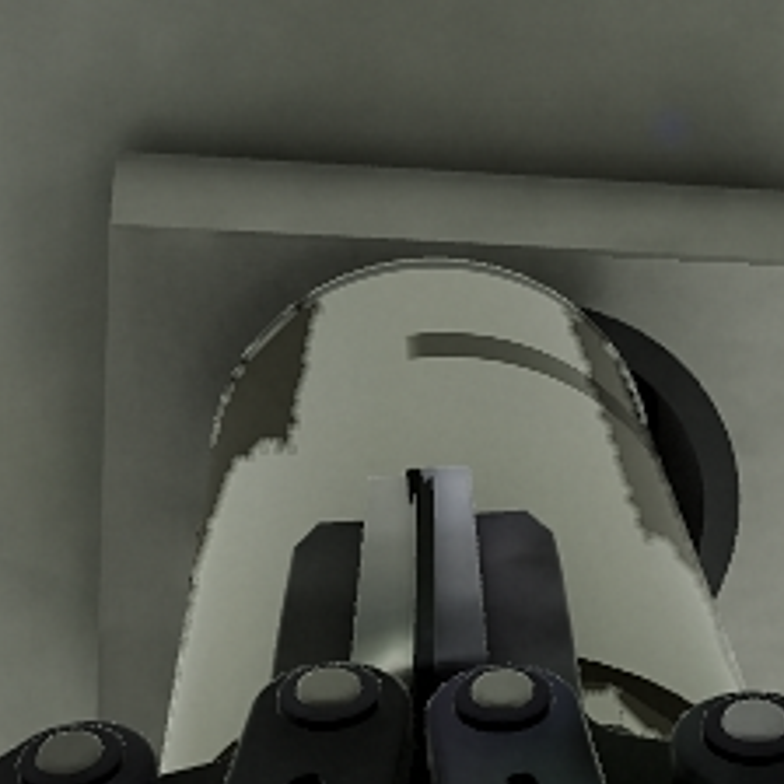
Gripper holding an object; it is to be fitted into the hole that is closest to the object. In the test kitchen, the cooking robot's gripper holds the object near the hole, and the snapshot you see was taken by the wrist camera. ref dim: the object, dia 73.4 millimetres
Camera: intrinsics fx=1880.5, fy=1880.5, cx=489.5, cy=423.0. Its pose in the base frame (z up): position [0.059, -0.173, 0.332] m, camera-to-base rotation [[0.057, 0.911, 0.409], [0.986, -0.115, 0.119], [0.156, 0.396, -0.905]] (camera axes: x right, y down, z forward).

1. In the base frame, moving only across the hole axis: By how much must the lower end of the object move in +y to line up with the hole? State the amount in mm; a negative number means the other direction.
14.2

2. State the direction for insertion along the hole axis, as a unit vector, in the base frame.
[0.00, 0.00, -1.00]

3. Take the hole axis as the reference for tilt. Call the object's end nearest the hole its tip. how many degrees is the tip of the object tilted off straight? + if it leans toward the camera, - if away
-2°

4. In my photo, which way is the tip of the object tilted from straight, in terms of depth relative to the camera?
Away from the camera

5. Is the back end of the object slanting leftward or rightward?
It slants leftward.

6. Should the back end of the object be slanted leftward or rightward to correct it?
It should be slanted rightward.

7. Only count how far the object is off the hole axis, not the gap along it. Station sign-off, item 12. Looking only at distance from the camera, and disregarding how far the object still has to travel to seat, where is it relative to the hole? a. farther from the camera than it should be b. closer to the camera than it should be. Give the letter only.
b

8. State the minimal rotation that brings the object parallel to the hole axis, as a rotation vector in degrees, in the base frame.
[-5, 1, 0]

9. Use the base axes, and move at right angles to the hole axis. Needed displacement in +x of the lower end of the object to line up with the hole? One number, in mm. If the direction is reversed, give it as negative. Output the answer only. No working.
23.1
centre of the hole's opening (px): (503, 529)
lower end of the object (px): (431, 467)
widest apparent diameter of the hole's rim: 413 px
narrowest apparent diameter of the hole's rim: 362 px
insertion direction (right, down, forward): [-0.16, -0.40, 0.90]
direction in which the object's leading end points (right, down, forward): [-0.07, -0.39, 0.92]
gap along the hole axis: 19.1 mm
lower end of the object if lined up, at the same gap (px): (521, 578)
